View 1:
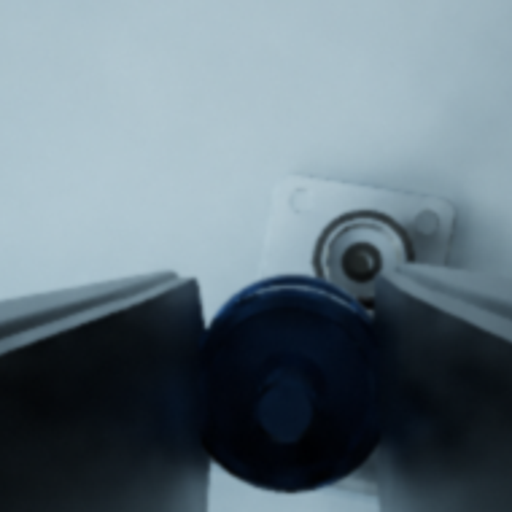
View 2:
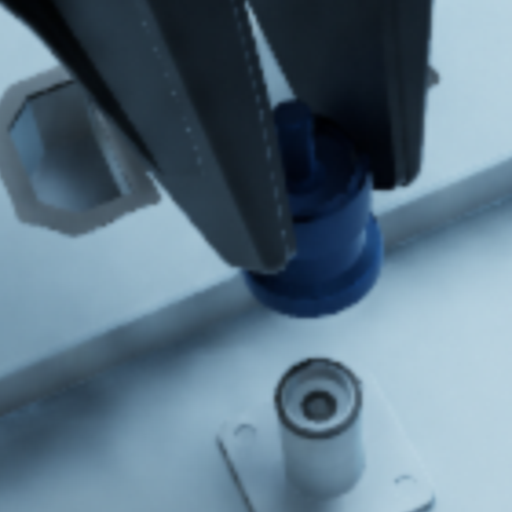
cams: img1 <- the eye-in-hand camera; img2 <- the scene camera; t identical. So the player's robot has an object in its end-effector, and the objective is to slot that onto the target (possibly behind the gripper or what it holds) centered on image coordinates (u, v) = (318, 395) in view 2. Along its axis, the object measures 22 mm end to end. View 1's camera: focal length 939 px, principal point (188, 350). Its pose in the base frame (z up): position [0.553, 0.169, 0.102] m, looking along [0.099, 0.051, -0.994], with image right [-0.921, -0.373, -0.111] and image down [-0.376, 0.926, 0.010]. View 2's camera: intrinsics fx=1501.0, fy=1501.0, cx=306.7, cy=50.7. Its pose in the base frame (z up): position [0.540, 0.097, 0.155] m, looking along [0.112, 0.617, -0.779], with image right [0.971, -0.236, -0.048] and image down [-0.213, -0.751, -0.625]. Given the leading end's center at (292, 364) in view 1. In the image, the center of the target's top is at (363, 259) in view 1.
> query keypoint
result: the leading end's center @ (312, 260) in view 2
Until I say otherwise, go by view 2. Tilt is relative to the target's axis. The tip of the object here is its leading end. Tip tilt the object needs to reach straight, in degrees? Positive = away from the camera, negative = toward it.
+5°

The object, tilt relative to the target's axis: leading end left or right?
right

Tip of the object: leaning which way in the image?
Right

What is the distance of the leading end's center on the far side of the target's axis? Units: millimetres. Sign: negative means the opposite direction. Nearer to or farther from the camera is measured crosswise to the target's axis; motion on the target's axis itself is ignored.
10.3

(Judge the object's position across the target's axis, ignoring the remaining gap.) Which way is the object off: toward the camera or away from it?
Away from the camera, 10.3 mm.
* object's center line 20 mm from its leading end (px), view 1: (285, 407)
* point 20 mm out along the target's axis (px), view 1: (387, 232)
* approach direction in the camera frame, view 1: [0.11, -0.01, 0.99]
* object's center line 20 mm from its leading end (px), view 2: (292, 124)
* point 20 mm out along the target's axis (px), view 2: (308, 290)
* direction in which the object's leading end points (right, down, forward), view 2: [0.09, 0.69, 0.72]
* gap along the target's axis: 7.6 mm
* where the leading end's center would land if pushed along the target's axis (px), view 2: (315, 300)
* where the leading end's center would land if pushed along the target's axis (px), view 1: (292, 362)

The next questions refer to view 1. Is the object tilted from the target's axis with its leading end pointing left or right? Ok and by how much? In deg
right, 1°
